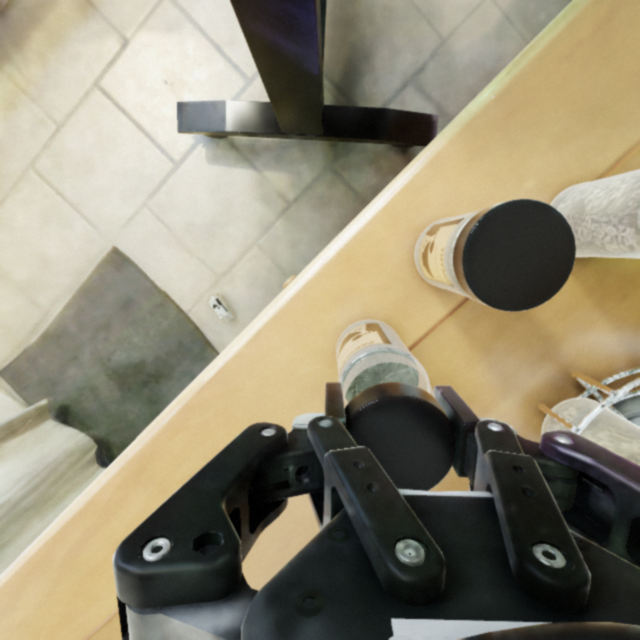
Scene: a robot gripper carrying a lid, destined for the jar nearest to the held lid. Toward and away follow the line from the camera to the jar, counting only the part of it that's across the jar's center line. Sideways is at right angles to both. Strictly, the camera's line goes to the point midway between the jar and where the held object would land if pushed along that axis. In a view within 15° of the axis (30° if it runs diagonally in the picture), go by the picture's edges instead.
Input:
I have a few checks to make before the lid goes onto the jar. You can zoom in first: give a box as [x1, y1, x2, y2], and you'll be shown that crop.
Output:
[260, 290, 460, 490]
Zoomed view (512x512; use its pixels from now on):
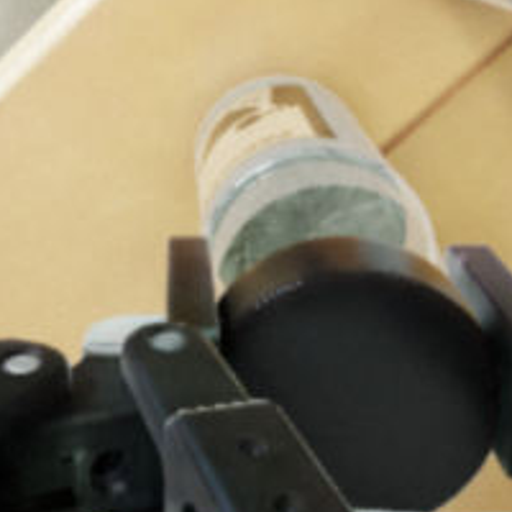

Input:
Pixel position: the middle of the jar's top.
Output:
(318, 264)

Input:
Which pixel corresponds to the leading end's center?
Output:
(338, 363)

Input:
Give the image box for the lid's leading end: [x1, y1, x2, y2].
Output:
[200, 235, 480, 482]

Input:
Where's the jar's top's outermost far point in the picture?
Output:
(355, 366)

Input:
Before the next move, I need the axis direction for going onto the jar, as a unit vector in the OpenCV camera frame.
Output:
[0.02, -0.19, 0.98]

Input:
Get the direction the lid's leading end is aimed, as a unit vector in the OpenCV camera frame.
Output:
[0.03, -0.26, 0.97]

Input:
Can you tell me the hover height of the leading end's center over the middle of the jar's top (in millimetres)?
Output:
26

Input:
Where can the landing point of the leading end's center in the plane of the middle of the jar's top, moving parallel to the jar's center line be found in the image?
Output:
(315, 294)

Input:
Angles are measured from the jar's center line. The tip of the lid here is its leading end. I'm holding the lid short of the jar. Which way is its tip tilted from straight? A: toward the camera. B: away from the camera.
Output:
A

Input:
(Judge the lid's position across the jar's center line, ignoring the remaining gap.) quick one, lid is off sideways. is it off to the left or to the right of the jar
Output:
to the left

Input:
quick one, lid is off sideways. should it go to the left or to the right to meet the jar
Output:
to the right

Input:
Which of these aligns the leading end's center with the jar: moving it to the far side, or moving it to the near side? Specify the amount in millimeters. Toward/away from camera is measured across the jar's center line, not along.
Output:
5 mm to the near side
